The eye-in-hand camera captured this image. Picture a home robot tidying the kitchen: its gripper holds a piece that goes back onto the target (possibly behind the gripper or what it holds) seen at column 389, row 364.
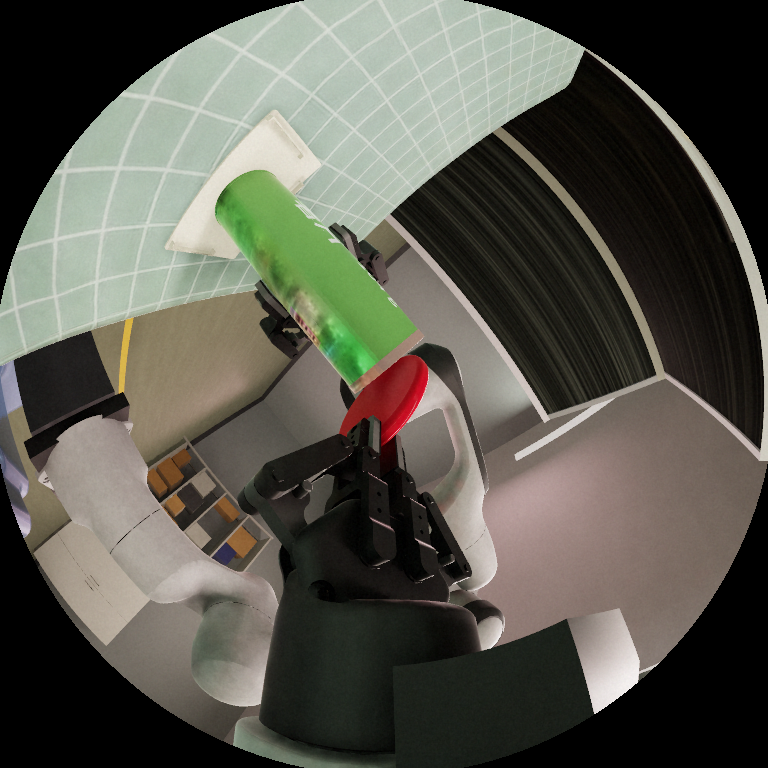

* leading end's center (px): (375, 399)
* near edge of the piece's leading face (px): (390, 419)
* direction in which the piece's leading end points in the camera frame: [-0.72, -0.62, -0.32]
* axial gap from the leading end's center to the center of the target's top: 14.5 mm
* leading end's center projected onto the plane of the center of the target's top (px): (363, 385)
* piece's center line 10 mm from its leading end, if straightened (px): (383, 408)
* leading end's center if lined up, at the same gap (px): (401, 379)
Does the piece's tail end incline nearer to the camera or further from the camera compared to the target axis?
further
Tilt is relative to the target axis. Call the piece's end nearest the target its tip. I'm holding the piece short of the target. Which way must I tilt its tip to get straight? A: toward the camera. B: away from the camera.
B
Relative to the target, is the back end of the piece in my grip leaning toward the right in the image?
Yes
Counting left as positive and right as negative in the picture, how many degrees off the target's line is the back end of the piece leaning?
-9°
